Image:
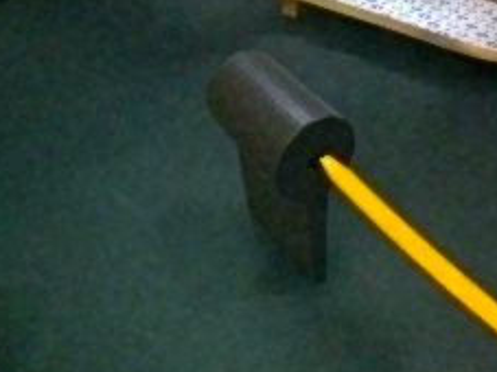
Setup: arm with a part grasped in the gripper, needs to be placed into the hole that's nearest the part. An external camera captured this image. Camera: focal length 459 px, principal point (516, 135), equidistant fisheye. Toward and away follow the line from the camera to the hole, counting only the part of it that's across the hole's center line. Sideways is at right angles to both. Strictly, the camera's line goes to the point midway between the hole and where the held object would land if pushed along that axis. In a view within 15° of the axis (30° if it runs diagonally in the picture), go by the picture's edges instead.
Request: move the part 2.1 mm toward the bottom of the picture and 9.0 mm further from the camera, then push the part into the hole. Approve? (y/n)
No. Swing the part's rear end 3 degrees toward the top of the picture and 8 degrees nearer to the camera, pivoting on its leading end. Then make that move, and guide it straight in.
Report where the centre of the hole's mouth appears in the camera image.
(317, 161)
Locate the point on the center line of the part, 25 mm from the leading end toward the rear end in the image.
(381, 214)
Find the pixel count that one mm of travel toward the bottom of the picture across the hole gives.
3.2
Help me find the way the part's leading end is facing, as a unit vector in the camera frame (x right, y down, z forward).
[-0.77, -0.59, 0.24]
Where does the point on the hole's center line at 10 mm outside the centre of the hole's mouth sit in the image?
(336, 178)
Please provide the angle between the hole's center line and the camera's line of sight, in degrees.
51
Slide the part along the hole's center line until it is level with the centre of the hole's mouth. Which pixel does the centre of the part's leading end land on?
(307, 143)
